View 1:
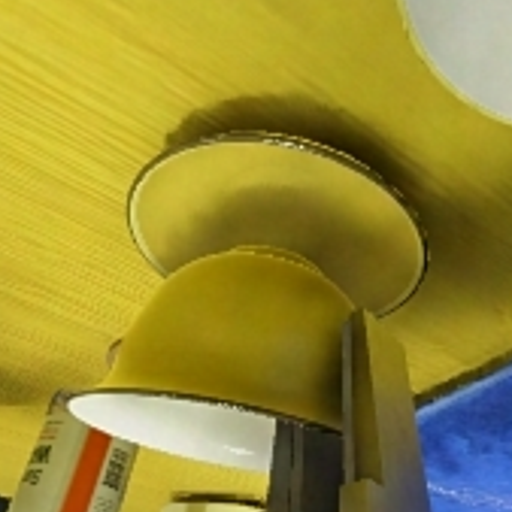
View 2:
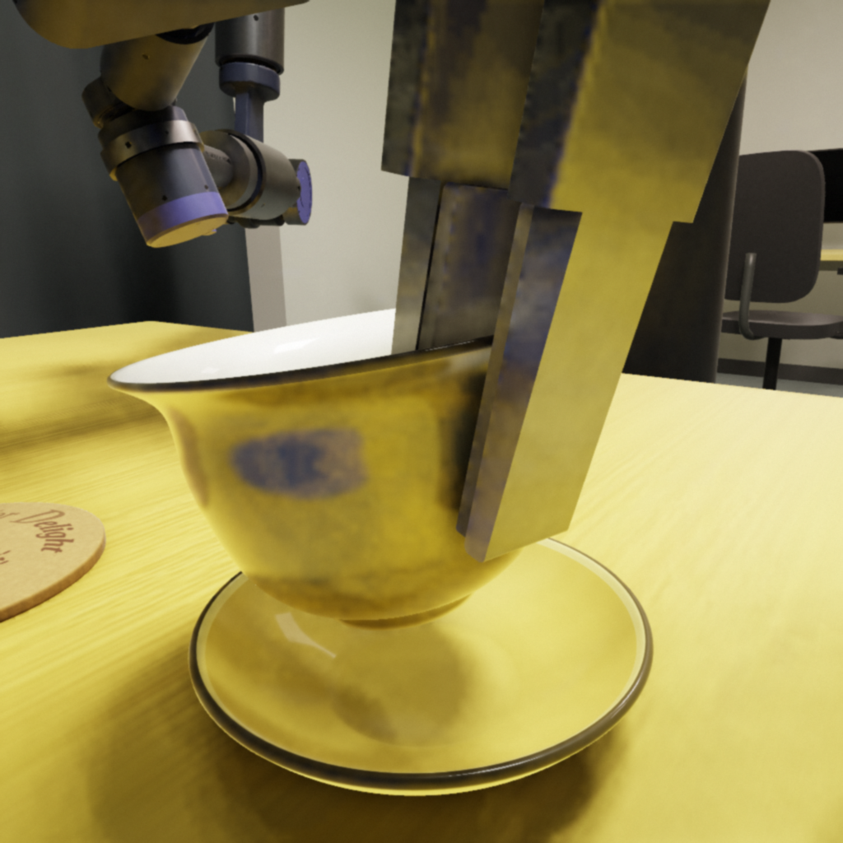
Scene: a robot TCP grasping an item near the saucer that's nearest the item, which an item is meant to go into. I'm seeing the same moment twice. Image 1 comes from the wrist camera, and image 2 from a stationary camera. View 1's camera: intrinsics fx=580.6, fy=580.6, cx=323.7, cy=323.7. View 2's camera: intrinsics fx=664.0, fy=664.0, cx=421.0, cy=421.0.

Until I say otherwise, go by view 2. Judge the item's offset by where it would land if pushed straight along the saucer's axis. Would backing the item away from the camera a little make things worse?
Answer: Yes
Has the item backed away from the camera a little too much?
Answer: Yes
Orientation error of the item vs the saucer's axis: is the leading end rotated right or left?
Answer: Right
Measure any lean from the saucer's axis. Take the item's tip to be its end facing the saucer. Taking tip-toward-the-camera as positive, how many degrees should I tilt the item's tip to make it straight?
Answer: -2 degrees
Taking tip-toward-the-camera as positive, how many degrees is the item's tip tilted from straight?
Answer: 2 degrees
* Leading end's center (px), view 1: [273, 273]
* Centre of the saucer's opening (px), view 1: [276, 255]
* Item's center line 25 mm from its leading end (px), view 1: [256, 345]
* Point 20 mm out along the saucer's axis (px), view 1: [264, 308]
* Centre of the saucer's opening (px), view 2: [419, 607]
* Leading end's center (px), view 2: [401, 588]
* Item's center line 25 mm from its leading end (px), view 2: [383, 478]
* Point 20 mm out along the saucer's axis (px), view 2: [417, 521]
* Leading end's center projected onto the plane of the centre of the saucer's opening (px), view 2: [402, 606]
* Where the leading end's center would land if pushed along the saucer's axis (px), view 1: [275, 262]
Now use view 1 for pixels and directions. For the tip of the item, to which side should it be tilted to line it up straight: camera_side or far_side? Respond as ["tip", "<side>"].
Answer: ["tip", "far_side"]
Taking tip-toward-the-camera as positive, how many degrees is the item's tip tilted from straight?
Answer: 8 degrees
